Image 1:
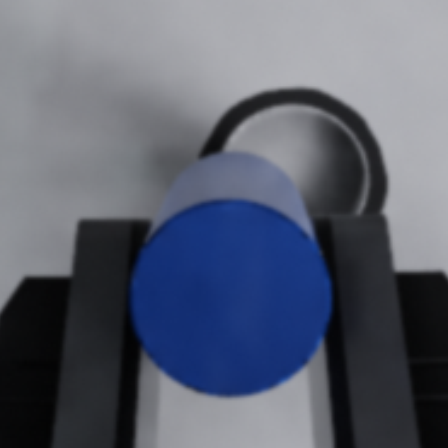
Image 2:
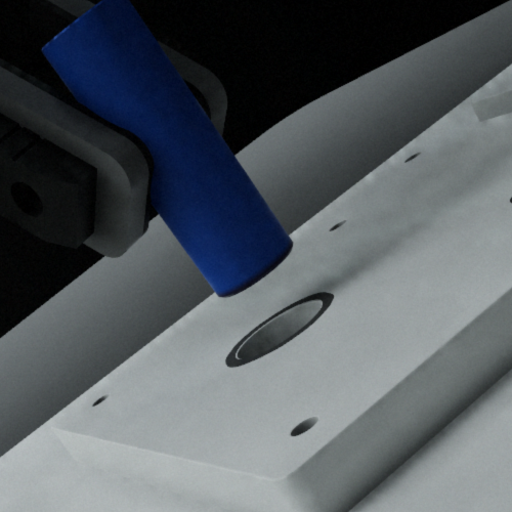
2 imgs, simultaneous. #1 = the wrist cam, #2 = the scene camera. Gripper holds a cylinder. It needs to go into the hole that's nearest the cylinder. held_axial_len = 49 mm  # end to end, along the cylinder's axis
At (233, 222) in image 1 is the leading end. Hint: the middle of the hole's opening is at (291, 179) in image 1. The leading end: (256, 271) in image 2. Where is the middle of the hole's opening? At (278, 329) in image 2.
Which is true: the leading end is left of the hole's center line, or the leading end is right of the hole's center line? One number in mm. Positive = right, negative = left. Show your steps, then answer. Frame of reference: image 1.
Leading end at (233, 222), hole at (291, 179)
Gap along the axis ≈ 9.0 mm
Pushed straight in, it lands at (237, 214)
Its miss has a component of 54.2 px left
Scale that way ≈ 8.63 px/mm
Offset = 54.2 / 8.63 = 6.3 mm
Answer: -6.3

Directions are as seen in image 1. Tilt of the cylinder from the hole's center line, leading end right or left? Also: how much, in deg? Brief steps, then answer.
Leading end at (233, 222)
30 mm back along its center line: (231, 263)
If it were straight, that would be at (216, 256)
The difference has a component of 15.2 px right
At about 10.96 px/mm, that's 15.2 / 10.96 = 1.4 mm
Its tail end leans asin(1.4 / 30) = 3° that way, so its leading end points left
Answer: left, 3°

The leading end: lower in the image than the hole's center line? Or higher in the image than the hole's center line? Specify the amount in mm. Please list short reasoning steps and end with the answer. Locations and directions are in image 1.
Leading end at (233, 222), hole at (291, 179)
Gap along the axis ≈ 9.0 mm
Pushed straight in, it lands at (237, 214)
Its miss has a component of 35.4 px down in the image
Scale that way ≈ 8.51 px/mm
Offset = 35.4 / 8.51 = 4.2 mm
Answer: lower, 4.2 mm

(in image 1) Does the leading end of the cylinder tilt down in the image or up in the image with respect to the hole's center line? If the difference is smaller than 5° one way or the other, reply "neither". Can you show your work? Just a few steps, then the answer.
Leading end at (233, 222)
30 mm back along its center line: (231, 263)
If it were straight, that would be at (216, 256)
The difference has a component of 6.2 px down in the image
At about 10.79 px/mm, that's 6.2 / 10.79 = 0.6 mm
Its tail end leans asin(0.6 / 30) = 1° that way, so its leading end points up in the image
Answer: neither
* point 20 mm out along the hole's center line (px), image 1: (289, 194)
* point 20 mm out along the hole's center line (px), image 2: (214, 228)
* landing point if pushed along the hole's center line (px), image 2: (283, 314)
